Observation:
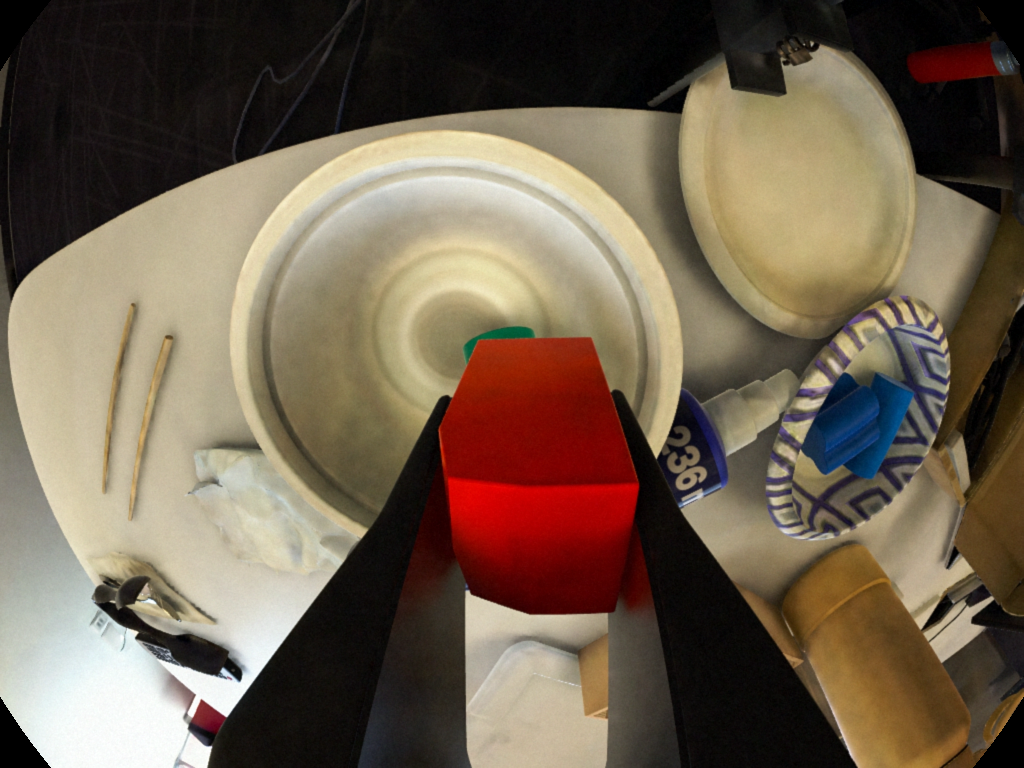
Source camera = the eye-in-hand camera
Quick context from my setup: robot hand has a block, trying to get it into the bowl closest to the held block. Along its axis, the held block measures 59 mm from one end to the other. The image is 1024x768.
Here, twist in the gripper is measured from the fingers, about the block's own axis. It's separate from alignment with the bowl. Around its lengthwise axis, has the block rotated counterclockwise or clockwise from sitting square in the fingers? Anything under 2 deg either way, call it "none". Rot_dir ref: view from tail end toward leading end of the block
none

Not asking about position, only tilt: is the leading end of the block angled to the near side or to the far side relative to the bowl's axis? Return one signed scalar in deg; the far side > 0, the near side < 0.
-1

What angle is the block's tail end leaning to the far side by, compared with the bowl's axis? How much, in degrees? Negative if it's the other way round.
1

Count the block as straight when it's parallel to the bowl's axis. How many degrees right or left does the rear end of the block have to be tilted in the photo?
3° right.

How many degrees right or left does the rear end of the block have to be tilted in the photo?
3° right.

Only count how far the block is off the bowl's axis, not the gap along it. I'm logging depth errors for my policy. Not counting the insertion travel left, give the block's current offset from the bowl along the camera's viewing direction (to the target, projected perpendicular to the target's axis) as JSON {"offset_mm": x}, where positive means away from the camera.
{"offset_mm": -13.6}
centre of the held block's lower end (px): x=536, y=389
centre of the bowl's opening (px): x=437, y=393
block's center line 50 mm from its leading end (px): x=531, y=522
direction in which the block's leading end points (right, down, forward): [0.07, -0.42, 0.91]
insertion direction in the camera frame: [0.01, -0.41, 0.91]
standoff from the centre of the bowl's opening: 15.4 mm
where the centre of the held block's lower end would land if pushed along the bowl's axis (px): x=533, y=368
